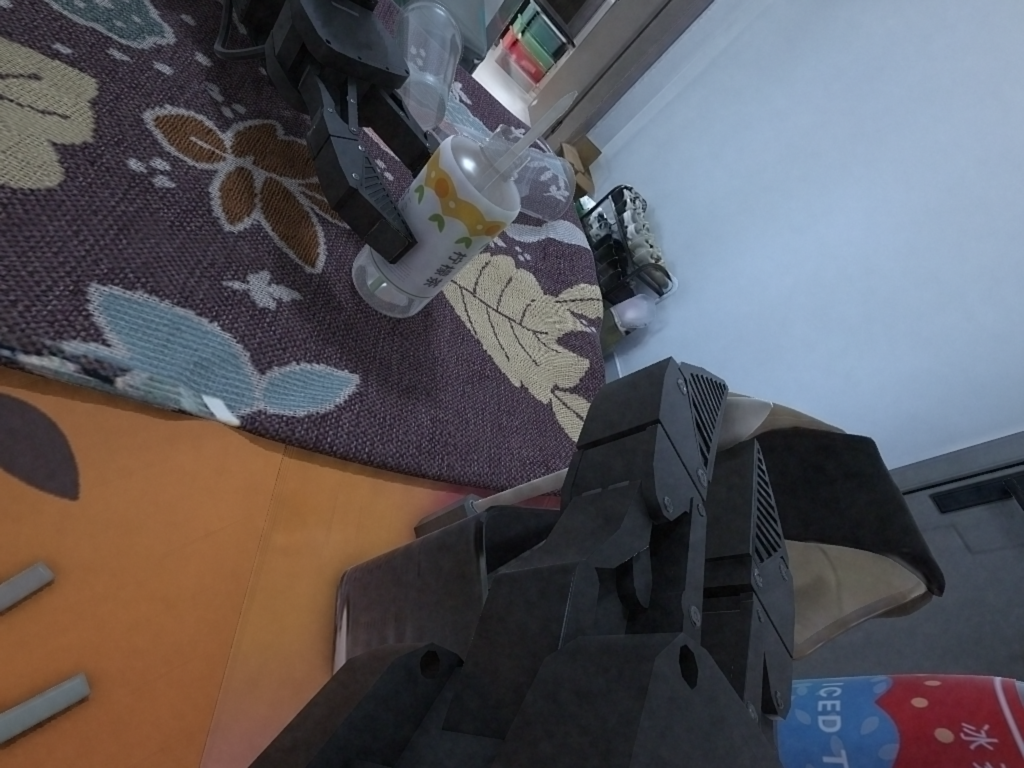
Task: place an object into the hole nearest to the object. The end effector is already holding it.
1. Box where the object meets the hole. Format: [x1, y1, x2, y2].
[440, 460, 540, 560]
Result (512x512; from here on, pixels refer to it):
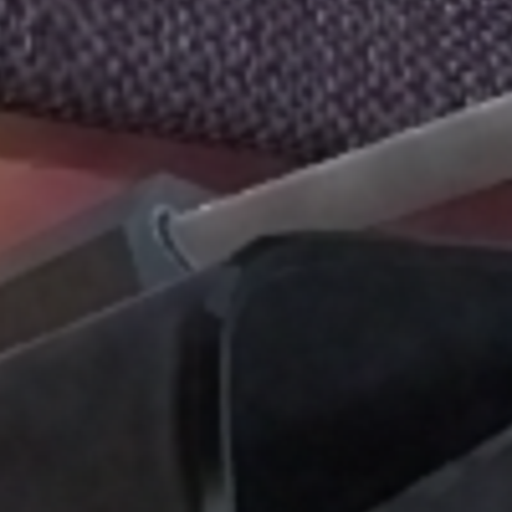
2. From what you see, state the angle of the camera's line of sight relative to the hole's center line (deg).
42
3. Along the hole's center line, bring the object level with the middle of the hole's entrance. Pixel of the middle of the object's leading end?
(155, 266)
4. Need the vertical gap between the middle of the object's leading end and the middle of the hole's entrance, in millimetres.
6.0
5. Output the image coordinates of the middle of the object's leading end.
(189, 250)
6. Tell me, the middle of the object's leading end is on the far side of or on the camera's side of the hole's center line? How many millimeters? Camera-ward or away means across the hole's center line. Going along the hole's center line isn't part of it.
5.2 mm to the camera's side
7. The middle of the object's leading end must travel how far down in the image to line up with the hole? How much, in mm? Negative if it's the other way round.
-0.1
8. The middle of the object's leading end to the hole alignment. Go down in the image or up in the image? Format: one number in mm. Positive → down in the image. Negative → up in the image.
-0.1
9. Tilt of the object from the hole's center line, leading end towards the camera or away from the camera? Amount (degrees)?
4° towards
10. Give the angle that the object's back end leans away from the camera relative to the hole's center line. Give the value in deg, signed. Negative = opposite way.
4
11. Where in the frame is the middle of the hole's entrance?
(188, 250)
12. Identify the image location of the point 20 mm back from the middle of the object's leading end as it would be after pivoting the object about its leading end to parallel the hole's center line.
(307, 196)
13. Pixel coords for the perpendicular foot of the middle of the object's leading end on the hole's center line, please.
(221, 234)
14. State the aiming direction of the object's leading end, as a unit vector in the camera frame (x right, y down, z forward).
[-0.73, 0.40, 0.55]
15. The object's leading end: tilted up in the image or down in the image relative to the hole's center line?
up
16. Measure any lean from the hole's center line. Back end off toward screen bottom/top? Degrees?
Toward screen bottom, 4°
